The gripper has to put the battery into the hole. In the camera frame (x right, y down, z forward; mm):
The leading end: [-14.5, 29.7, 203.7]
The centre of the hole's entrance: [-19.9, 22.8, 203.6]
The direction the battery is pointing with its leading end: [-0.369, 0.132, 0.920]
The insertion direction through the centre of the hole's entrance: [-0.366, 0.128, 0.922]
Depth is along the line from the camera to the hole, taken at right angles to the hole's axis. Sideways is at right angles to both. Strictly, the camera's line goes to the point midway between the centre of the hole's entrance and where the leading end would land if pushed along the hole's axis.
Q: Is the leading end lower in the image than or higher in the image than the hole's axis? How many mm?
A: Lower, 7 mm
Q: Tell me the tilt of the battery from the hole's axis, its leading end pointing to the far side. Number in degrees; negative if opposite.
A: -0.2
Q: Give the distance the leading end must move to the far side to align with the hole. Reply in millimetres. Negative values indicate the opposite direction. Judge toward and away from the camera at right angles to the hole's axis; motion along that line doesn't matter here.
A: -5
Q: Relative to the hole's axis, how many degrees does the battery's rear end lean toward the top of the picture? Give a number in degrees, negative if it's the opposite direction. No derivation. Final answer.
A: 0.2
